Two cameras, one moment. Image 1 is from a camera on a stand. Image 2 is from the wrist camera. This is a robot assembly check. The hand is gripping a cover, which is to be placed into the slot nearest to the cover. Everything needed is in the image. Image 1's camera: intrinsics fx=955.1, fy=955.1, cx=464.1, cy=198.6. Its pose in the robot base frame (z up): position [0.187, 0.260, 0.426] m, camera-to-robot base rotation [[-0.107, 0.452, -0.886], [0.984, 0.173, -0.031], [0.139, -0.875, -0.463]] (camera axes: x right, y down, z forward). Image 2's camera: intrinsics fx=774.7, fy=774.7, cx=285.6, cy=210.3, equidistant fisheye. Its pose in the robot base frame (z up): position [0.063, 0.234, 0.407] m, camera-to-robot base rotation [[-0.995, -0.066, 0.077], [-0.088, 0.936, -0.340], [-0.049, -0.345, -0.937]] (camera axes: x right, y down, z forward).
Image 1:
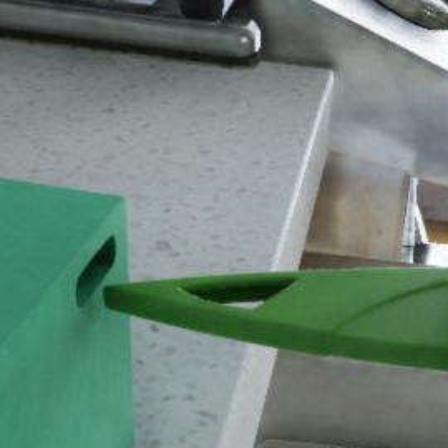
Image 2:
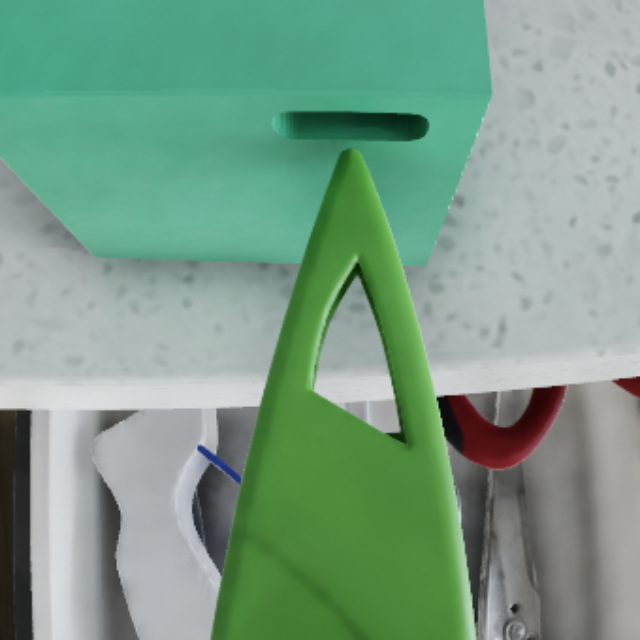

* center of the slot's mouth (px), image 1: (96, 270)
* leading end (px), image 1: (106, 296)
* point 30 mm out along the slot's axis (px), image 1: (282, 299)
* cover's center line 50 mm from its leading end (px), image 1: (413, 317)
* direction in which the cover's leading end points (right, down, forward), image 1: [-1.00, -0.06, 0.05]
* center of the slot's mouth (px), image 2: (350, 126)
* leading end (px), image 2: (351, 158)
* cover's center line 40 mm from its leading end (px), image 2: (338, 555)
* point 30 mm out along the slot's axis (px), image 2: (344, 433)
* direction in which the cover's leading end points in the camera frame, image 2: [0.06, -0.90, 0.44]
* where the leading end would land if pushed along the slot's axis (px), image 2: (351, 147)
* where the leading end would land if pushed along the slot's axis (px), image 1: (98, 295)
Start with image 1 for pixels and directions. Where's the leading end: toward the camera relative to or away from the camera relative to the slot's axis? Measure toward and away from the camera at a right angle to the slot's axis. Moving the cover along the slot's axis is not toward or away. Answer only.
away
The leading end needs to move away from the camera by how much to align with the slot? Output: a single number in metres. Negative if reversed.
-0.0031
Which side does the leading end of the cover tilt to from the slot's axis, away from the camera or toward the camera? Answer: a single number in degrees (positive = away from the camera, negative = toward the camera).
4.0
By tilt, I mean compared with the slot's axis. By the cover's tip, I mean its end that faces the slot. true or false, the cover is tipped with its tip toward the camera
false
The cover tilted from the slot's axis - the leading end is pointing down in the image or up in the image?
down
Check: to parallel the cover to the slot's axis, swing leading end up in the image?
yes
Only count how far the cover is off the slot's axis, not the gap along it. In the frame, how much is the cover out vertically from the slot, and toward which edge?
3.9 mm, toward the bottom edge
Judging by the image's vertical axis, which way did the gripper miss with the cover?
Down
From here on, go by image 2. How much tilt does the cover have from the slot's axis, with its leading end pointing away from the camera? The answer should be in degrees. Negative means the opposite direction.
6.2
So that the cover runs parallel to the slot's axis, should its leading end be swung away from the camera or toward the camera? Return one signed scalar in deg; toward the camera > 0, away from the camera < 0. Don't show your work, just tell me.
6.2
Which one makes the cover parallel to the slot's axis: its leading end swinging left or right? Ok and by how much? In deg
left, 0.3°
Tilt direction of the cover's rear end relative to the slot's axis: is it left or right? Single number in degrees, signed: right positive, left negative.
-0.3
